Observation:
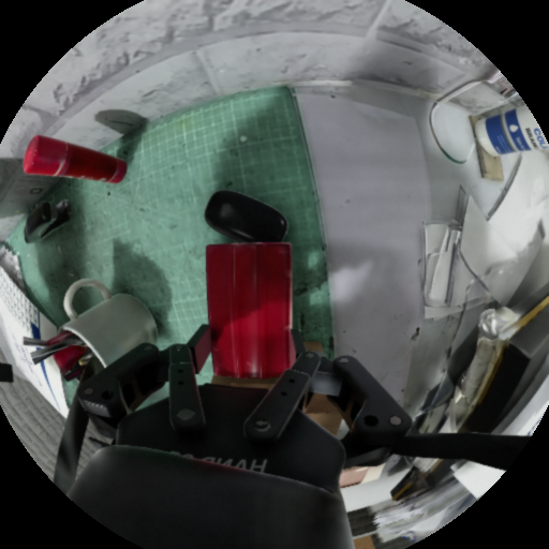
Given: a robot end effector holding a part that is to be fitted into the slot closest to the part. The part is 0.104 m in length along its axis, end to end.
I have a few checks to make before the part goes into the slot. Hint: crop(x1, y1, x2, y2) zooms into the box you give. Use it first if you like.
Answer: crop(130, 190, 370, 430)
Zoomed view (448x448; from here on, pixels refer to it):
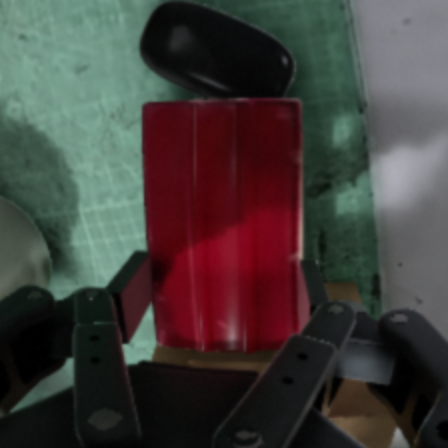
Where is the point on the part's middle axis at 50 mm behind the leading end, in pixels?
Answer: [222, 239]
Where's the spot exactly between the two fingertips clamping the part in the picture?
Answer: [225, 272]
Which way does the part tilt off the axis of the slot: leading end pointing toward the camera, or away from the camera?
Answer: toward
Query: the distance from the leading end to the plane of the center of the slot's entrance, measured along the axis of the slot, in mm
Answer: 8.1 mm
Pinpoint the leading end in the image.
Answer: [227, 351]
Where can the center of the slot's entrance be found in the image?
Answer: [260, 368]
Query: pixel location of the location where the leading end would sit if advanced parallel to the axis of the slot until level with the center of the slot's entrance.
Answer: [228, 364]
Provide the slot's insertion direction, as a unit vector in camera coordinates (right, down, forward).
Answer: [-0.01, 0.97, 0.25]
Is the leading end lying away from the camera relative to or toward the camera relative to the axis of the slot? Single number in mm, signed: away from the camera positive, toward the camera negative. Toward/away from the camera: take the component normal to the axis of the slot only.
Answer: 3.6
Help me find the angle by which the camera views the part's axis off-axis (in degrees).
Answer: 59 degrees
